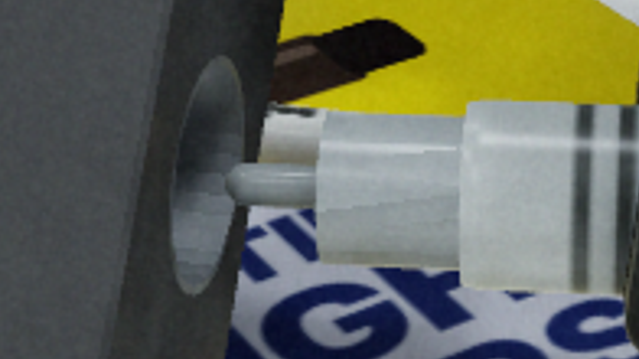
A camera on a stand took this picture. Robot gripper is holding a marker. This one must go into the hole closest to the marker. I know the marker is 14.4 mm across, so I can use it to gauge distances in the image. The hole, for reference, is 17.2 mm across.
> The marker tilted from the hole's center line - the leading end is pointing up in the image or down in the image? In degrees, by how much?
5 deg down
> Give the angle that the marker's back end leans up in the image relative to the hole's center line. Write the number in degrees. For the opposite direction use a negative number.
5
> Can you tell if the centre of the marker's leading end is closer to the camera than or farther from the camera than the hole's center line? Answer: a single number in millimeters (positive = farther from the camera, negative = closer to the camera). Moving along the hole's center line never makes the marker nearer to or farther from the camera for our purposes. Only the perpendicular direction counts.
0.5
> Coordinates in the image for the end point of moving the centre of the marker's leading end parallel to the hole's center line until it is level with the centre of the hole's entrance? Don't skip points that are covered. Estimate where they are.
[209, 181]
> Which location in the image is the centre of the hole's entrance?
[208, 175]
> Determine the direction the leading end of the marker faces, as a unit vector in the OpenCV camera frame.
[-0.99, -0.03, 0.11]
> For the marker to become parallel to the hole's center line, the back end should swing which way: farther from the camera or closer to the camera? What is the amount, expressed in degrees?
6 deg closer
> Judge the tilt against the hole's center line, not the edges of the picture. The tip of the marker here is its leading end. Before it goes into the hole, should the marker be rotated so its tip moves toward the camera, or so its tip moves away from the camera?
It should be rotated so its tip moves away from the camera.
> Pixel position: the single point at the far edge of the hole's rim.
[238, 178]
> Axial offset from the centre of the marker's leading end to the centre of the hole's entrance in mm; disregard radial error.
1.3 mm
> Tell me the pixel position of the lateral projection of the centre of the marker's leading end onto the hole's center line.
[225, 177]
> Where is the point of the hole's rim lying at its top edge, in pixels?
[223, 64]
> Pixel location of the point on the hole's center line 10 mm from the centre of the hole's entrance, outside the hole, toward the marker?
[333, 190]
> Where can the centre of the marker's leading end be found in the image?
[226, 183]
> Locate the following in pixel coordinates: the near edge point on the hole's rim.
[175, 170]
